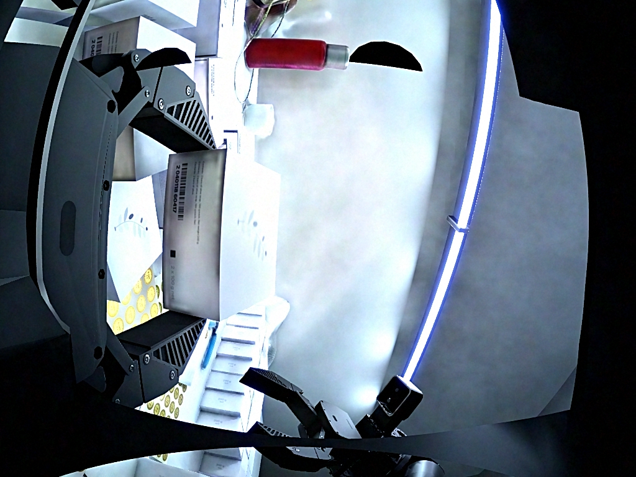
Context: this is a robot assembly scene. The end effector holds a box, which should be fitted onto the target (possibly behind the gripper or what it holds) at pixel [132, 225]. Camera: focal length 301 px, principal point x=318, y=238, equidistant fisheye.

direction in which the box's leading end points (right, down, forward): [-0.97, -0.06, 0.24]
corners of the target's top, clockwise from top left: x=88, y=185, x=149, y=154, x=163, y=251, x=120, y=303
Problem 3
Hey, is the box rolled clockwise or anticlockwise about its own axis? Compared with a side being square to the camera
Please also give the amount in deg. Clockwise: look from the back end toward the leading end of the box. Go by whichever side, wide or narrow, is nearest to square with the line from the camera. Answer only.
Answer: anticlockwise, 2 deg
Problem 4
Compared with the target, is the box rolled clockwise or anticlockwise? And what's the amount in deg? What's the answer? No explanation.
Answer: clockwise, 26 deg
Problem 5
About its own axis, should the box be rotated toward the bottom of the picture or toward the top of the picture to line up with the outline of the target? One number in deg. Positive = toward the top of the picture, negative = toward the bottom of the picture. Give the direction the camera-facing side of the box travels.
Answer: -26
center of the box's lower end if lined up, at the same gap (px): x=204, y=231
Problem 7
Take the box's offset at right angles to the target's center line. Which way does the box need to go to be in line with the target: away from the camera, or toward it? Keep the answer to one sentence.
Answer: It needs to go away from the camera.
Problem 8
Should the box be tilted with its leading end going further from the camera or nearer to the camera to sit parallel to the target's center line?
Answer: nearer
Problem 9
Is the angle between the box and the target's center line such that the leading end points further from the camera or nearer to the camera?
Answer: further
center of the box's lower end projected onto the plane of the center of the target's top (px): x=127, y=225
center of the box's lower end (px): x=201, y=231
